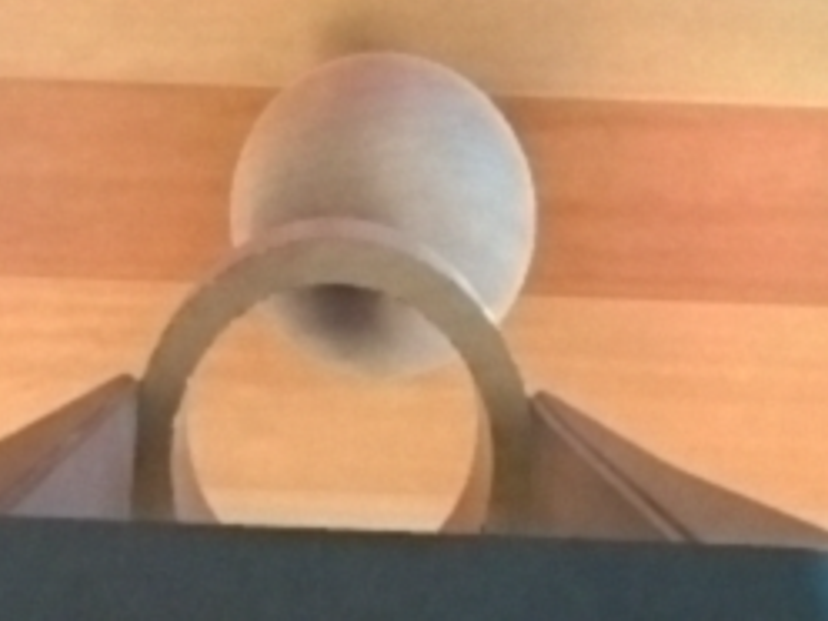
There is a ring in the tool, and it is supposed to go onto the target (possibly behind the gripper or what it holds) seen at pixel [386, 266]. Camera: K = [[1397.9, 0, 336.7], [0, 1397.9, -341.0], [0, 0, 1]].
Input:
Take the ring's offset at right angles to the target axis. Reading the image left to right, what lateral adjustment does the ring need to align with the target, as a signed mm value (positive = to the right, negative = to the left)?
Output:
+6.7 mm
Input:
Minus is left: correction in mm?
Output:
6.7 mm
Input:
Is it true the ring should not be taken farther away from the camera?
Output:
Yes
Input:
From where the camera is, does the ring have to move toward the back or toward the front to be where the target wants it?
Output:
front
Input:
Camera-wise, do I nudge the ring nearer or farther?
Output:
nearer
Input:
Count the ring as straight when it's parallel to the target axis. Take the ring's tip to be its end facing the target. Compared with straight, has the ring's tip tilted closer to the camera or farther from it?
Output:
Farther from the camera.
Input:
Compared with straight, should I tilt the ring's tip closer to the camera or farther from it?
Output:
Closer to the camera.
